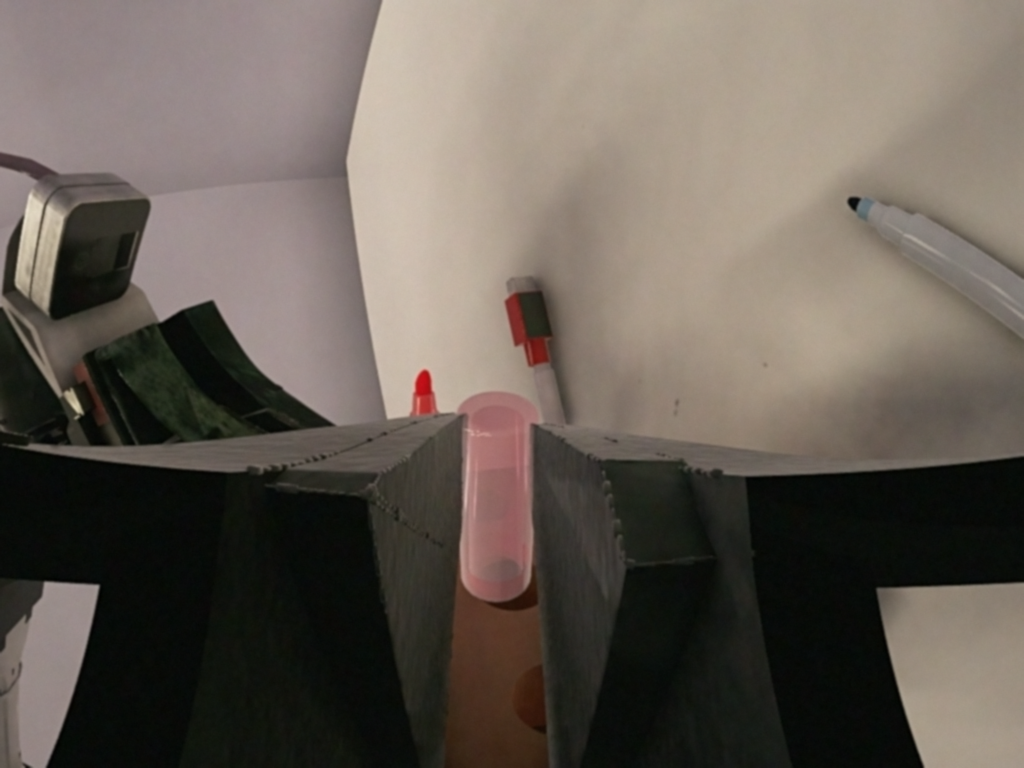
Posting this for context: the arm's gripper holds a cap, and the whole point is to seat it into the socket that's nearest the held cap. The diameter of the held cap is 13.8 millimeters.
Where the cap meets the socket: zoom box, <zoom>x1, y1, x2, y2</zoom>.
<zoom>340, 350, 740, 750</zoom>
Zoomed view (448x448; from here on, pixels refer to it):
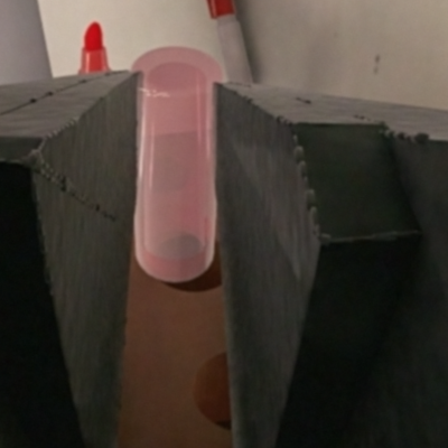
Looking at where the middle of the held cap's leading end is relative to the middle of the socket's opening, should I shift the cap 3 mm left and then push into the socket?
Not yet. That move goes the wrong way. Swing the cap's rear end 7° away from the camera, pivoting on its leading end. Move the cap 3 mm right. Then push it straight in.
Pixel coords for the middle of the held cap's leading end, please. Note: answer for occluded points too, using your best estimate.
(174, 251)
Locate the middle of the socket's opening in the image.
(193, 262)
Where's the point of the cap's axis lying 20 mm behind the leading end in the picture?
(175, 170)
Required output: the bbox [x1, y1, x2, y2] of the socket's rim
[151, 234, 234, 292]
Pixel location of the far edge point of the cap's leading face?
(175, 223)
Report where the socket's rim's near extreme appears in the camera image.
(192, 292)
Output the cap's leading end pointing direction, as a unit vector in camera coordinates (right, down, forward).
[-0.03, 0.88, 0.48]
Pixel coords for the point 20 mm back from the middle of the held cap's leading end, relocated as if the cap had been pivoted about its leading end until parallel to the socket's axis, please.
(176, 160)
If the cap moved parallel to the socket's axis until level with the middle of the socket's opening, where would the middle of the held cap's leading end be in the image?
(174, 262)
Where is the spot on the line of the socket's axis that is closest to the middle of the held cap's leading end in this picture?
(193, 251)
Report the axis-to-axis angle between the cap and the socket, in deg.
7
